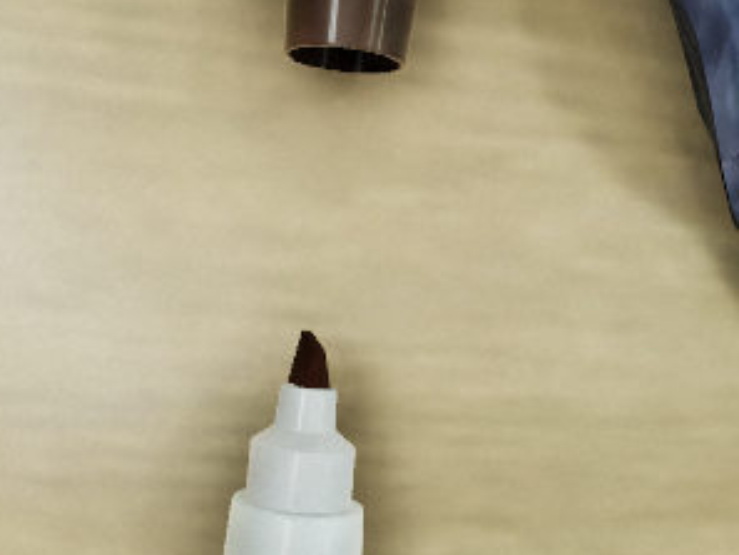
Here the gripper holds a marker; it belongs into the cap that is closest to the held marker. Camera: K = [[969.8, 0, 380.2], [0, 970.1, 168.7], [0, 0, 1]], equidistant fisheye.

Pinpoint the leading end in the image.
[312, 331]

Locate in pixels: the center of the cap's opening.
[344, 60]

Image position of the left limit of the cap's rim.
[288, 53]

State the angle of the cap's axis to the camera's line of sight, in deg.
78°

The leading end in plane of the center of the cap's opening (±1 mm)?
No

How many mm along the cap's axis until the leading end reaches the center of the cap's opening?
33.3 mm

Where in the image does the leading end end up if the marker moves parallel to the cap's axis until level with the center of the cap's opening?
[343, 56]

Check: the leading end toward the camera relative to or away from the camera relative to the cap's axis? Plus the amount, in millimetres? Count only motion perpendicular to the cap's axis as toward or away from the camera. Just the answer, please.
Toward, 2.0 mm

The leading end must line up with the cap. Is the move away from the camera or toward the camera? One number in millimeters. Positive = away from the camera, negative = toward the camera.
2.0
